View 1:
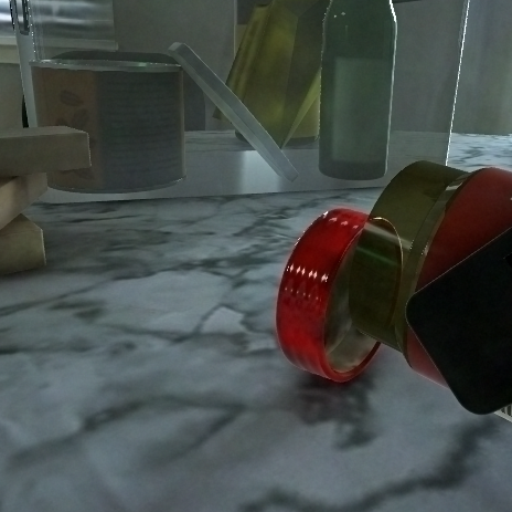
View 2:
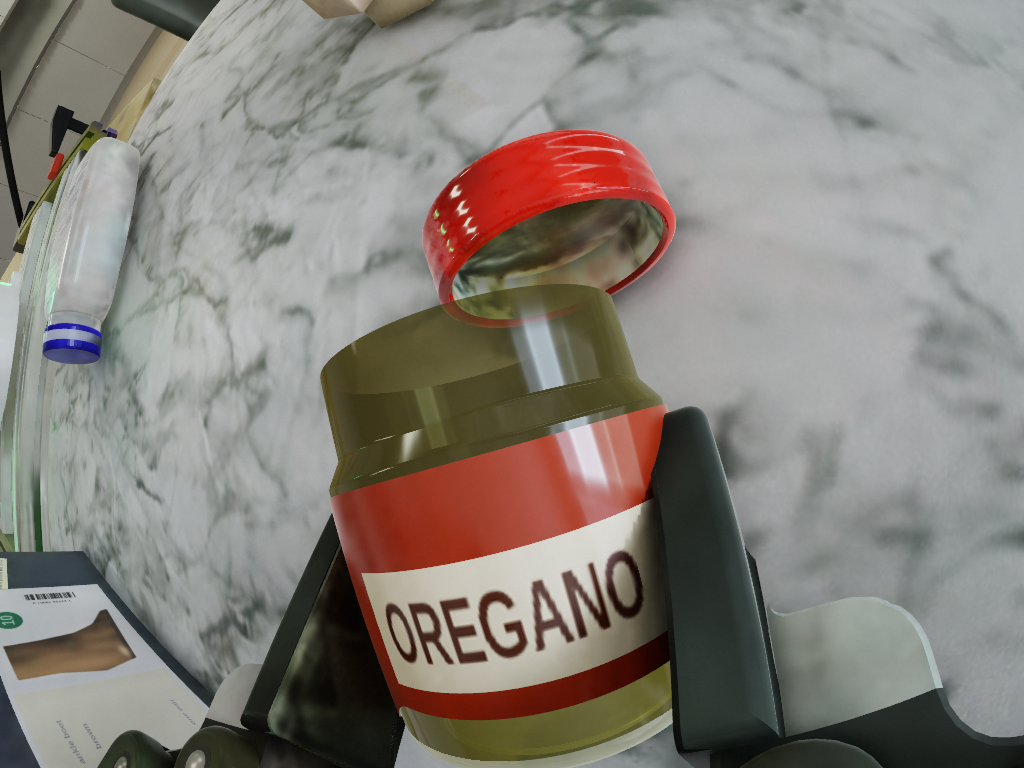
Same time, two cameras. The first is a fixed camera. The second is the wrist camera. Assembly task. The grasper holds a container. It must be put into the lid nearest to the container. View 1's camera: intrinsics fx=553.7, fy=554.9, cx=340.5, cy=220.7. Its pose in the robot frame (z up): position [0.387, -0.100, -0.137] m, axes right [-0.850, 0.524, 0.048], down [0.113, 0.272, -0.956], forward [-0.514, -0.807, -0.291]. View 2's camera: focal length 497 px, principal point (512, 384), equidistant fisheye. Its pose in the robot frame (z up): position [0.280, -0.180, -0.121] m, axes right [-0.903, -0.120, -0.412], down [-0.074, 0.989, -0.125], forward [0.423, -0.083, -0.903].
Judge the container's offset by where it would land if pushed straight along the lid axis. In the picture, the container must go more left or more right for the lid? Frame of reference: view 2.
More right
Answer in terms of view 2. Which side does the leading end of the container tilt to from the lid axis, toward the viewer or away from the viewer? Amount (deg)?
6° toward
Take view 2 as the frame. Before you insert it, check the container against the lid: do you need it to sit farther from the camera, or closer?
Farther
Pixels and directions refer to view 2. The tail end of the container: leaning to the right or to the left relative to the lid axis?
left
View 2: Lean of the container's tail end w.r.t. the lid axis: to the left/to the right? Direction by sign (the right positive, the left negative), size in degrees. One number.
-2
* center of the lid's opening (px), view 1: (366, 300)
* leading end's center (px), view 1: (401, 249)
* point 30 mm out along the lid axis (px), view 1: (477, 333)
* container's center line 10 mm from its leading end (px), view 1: (442, 264)
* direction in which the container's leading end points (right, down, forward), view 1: [-0.80, -0.29, 0.52]
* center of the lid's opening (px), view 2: (562, 270)
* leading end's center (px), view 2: (468, 348)
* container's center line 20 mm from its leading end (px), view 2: (509, 493)
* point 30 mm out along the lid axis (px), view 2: (624, 433)
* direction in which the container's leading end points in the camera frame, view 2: [-0.27, -0.95, 0.16]
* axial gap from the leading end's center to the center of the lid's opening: 14.2 mm
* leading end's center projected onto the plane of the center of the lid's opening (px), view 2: (443, 261)
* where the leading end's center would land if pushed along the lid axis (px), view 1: (346, 236)
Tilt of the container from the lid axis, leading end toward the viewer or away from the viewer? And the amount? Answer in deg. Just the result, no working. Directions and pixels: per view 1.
1° away
